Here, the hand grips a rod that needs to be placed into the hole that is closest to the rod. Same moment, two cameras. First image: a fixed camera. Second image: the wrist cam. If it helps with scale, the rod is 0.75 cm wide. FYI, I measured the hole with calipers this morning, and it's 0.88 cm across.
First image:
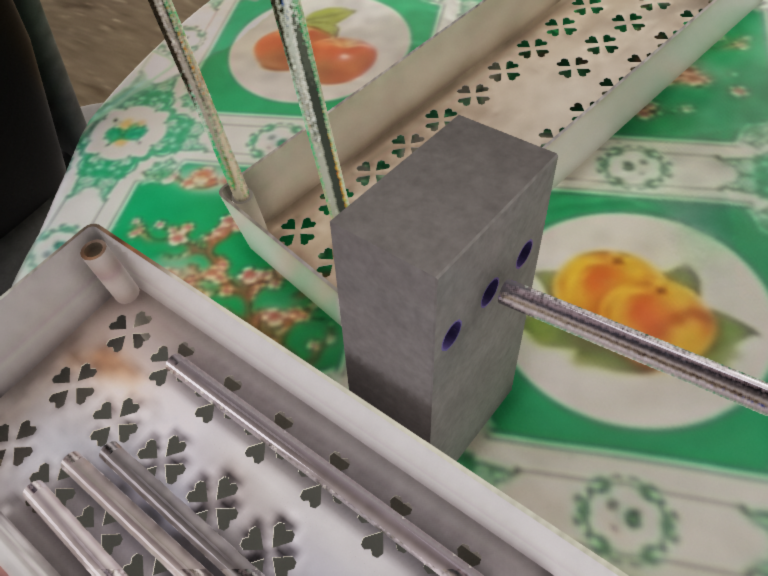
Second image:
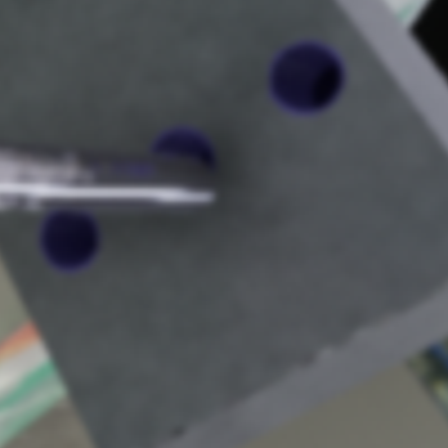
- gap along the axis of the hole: 4.8 mm
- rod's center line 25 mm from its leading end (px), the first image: [587, 325]
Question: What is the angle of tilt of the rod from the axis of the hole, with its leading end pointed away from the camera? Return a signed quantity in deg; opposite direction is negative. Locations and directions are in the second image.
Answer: 0
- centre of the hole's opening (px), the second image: [180, 162]
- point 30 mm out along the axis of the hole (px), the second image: [69, 134]
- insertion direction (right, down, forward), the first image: [-0.79, -0.44, 0.43]
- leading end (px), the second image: [187, 183]
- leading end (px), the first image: [504, 291]
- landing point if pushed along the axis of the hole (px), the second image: [203, 187]
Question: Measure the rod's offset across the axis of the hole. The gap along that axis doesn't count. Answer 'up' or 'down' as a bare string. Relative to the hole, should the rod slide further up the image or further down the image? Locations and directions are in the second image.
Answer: up
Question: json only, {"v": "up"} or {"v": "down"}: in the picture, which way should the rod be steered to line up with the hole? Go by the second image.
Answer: {"v": "up"}
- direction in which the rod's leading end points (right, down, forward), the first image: [-0.82, -0.37, 0.44]
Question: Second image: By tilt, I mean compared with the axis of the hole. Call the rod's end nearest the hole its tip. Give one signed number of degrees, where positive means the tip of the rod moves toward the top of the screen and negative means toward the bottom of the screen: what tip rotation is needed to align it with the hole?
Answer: -5
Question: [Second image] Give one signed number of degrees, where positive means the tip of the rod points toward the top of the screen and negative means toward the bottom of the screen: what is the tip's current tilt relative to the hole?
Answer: 5
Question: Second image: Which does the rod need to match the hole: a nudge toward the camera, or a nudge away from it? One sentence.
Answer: It needs a nudge away from the camera.
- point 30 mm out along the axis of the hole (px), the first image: [583, 340]
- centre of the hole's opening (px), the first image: [489, 292]
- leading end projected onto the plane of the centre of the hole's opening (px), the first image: [489, 283]
